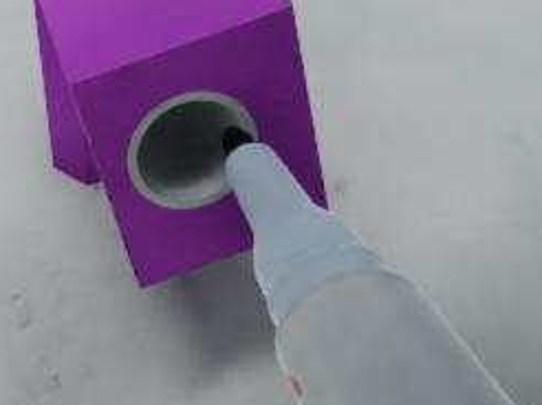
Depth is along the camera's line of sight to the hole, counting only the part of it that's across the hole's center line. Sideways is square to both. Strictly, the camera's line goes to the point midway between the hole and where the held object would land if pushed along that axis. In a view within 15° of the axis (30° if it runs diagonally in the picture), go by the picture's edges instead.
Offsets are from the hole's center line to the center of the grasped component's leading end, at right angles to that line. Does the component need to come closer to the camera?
No.

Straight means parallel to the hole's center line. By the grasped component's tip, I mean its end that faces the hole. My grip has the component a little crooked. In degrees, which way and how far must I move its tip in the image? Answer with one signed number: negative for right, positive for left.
5.0°

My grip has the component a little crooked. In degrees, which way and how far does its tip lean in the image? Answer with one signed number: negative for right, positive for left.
-5.0°

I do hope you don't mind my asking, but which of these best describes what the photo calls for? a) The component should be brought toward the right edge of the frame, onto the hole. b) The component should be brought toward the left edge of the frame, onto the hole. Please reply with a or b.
b

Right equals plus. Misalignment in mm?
5.7 mm

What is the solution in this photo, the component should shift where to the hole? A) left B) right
A
